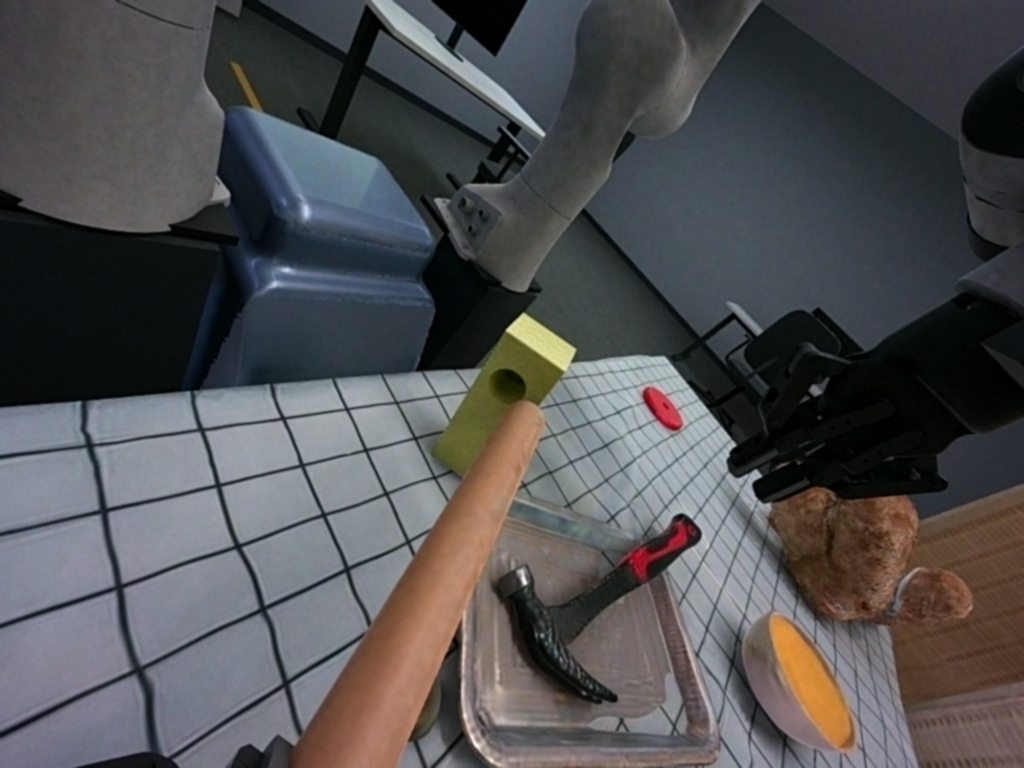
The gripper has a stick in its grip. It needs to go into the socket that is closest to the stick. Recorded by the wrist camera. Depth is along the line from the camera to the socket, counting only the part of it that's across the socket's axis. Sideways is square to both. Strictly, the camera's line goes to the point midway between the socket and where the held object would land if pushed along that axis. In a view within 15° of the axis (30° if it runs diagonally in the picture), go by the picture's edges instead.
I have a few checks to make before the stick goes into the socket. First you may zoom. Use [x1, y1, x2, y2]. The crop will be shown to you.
[440, 330, 630, 520]
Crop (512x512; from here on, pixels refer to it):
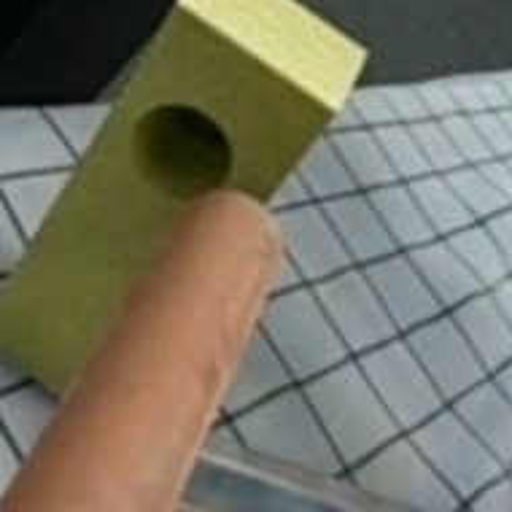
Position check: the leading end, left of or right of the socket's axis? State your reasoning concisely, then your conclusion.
Leading end at (230, 237), socket at (180, 153)
Gap along the axis ≈ 27.3 mm
Pushed straight in, it lands at (258, 185)
Its miss has a component of 83.4 px right
Scale that way ≈ 3.74 px/mm
Offset = 83.4 / 3.74 = 22.3 mm
Answer: Right
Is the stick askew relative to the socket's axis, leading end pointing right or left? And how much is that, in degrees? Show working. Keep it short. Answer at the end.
Leading end at (230, 237)
50 mm back along its center line: (163, 364)
If it were straight, that would be at (161, 359)
The difference has a component of 3.5 px right
At about 4.89 px/mm, that's 3.5 / 4.89 = 0.7 mm
Its back end leans asin(0.7 / 50) = 1° that way, so its leading end points left
Answer: Left, 1°
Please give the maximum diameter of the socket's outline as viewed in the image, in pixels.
108 px
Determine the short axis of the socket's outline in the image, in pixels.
90 px
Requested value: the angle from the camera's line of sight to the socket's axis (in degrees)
33°
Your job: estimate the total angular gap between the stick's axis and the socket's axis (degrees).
1°
